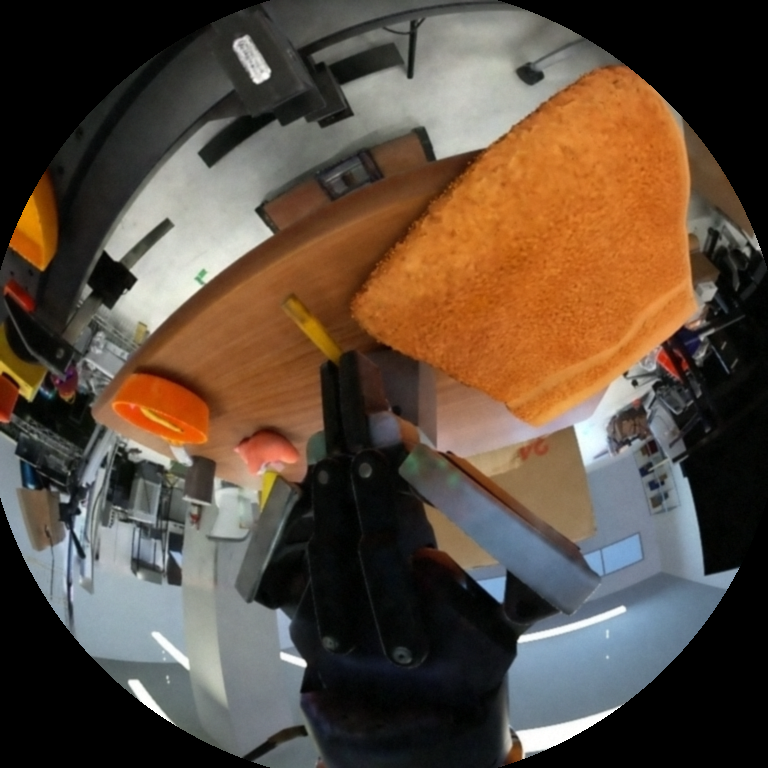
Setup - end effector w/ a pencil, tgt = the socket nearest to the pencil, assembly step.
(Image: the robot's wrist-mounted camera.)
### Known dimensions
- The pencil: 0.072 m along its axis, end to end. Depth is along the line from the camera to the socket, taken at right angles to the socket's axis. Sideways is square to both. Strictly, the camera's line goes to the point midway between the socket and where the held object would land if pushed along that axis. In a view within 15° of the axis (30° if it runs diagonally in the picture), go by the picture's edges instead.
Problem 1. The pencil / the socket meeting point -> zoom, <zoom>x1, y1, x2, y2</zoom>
<zoom>350, 380, 450, 480</zoom>
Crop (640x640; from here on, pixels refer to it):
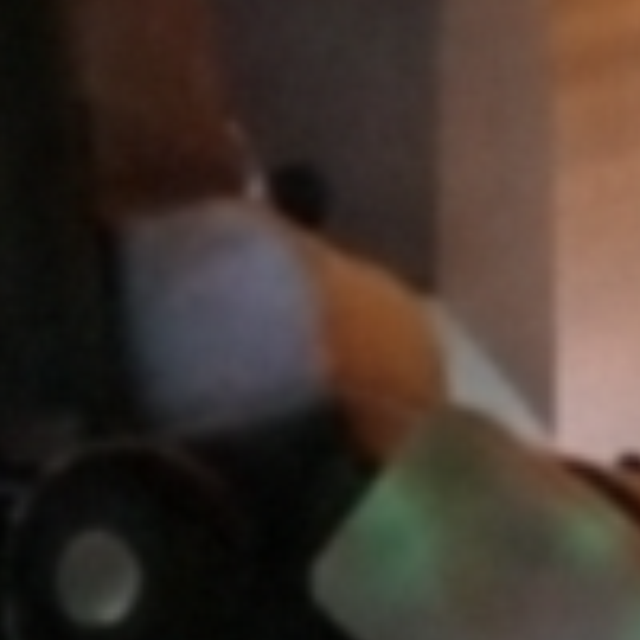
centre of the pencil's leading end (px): [256, 205]
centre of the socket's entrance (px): [289, 204]
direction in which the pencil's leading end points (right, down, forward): [0.49, 0.57, 0.66]
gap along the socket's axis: 7 mm
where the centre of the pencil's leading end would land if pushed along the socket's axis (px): [293, 244]
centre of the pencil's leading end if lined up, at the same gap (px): [253, 163]
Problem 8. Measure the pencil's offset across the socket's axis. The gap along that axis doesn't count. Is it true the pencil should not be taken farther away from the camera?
No
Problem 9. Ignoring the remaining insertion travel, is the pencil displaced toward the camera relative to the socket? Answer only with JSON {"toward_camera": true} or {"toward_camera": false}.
{"toward_camera": true}
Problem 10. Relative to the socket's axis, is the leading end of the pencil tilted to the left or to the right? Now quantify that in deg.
Unclear from this view: probably between 17° left and 18° right. A closer look or another angle would help.
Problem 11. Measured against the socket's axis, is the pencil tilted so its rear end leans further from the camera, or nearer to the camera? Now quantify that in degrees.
Unclear from this view: probably between 8° nearer and 27° further. A closer look or another angle would help.
